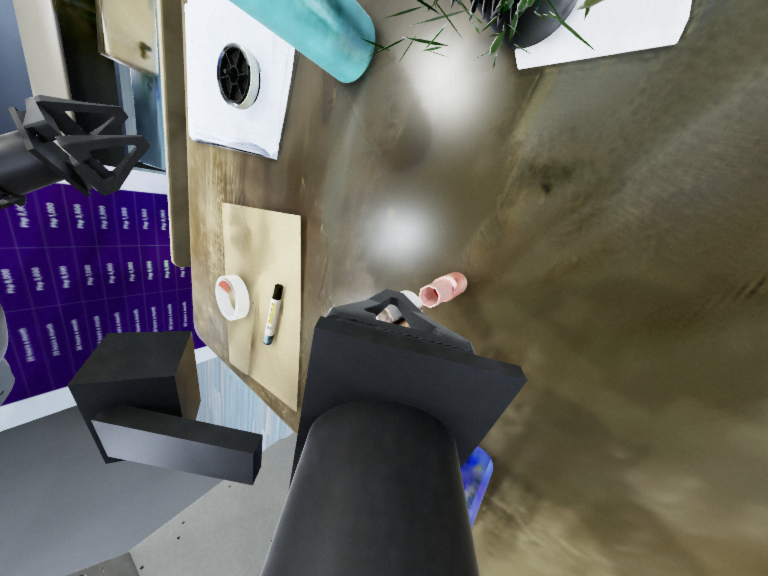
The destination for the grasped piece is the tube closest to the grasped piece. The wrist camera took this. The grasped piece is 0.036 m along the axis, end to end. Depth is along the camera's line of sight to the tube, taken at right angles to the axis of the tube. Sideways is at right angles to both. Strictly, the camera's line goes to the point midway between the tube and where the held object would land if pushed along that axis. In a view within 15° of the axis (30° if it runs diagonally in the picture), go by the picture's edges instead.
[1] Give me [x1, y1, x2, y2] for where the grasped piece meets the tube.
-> [370, 240, 470, 340]
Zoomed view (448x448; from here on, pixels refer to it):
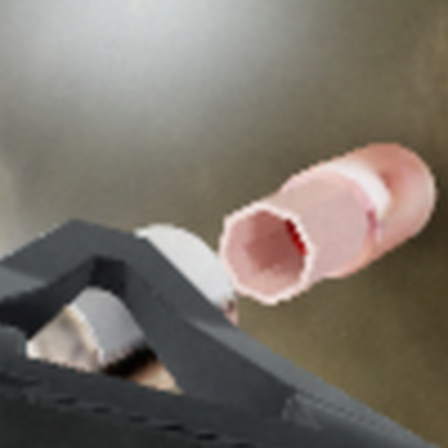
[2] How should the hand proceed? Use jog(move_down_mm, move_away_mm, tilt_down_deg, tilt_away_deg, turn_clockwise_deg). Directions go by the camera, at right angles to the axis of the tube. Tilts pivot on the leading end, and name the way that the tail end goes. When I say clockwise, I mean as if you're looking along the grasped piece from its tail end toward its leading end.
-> jog(0.1, -1.9, 1, -9, 0)
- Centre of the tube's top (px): [265, 252]
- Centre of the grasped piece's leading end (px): [174, 297]
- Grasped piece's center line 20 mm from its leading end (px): [102, 332]
